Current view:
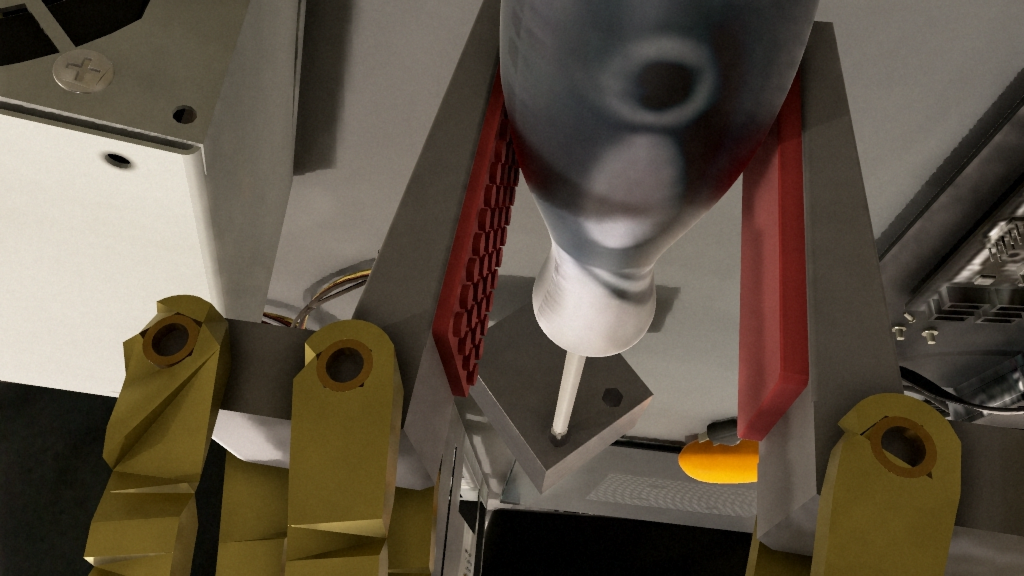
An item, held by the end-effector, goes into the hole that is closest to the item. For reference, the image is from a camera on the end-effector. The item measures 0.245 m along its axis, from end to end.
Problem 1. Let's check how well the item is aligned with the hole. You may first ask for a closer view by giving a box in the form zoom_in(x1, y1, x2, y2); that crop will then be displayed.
zoom_in(500, 380, 600, 480)
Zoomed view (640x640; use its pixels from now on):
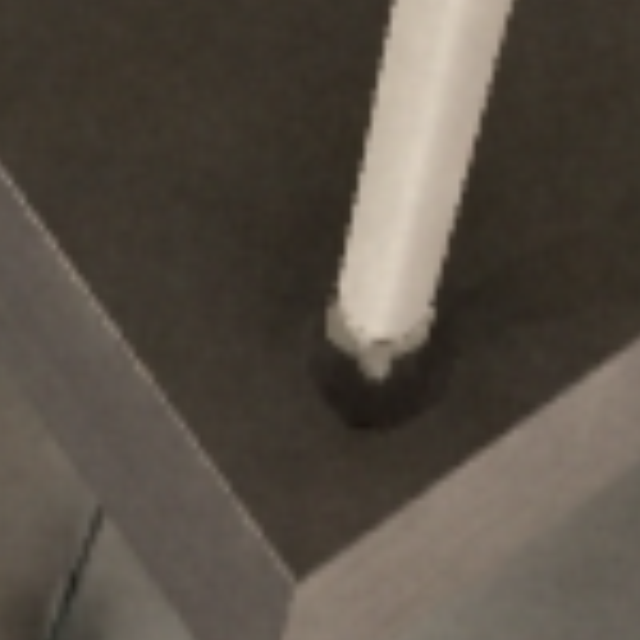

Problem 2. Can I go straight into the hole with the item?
Yes. It's lined up and straight, so push it straight in.

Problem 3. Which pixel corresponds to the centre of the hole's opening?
[378, 352]

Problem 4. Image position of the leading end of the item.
[370, 351]

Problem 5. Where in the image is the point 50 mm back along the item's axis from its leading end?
[423, 107]

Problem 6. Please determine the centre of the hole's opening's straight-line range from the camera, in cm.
29.0 cm

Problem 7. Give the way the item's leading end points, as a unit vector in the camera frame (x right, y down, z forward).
[0.00, 0.44, 0.90]

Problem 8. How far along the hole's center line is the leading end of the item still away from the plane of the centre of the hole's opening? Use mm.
Can't tell exactly when looking along the axis: about 0 to 27 mm. A look from the side would settle it.

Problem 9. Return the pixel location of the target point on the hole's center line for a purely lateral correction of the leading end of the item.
[378, 350]

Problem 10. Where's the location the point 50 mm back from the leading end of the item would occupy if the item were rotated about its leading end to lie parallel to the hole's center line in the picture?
[429, 108]

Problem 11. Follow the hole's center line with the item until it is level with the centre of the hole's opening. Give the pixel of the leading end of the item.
[370, 354]
